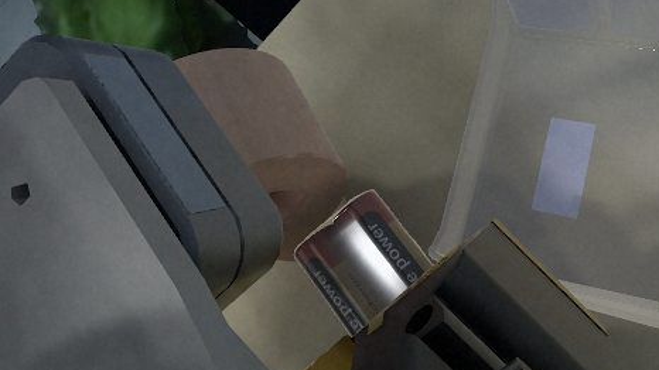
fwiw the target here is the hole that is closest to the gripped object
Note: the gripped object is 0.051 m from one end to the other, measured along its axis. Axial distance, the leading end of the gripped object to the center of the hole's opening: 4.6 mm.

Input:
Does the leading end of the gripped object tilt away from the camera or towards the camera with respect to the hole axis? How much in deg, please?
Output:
towards, 11 degrees

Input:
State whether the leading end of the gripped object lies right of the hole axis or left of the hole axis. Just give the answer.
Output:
right

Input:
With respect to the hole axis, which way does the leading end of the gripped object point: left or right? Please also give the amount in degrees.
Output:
left, 9 degrees

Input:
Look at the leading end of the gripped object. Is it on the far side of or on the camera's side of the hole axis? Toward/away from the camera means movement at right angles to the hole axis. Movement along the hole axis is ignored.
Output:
far side

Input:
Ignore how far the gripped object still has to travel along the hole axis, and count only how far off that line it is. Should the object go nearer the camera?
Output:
Yes
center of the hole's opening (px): [245, 228]
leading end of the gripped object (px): [330, 217]
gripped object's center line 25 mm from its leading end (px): [388, 294]
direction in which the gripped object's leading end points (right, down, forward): [-0.60, -0.75, 0.29]
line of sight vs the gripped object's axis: 80 degrees
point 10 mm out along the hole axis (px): [260, 261]
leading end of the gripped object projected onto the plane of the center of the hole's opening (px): [323, 203]
